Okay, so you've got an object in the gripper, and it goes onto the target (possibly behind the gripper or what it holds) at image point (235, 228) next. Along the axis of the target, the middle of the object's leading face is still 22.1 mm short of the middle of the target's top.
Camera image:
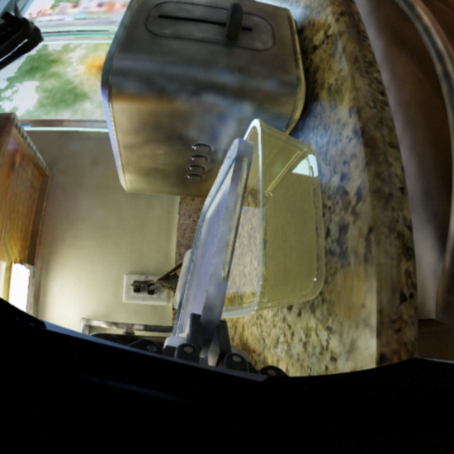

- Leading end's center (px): (210, 259)
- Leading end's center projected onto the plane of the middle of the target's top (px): (234, 261)

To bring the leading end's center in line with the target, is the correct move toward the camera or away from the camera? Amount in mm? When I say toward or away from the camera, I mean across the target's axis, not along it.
Hard to tell from this view: probably between 3.0 mm away and 21.0 mm away. A closer look or another angle would help.

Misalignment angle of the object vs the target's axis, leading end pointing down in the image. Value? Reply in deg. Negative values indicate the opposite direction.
+11

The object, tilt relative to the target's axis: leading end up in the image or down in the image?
Down

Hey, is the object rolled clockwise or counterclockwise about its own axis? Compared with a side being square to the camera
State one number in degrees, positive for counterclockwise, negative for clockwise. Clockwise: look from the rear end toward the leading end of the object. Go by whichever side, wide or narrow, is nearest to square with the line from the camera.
+17
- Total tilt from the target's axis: 11 degrees
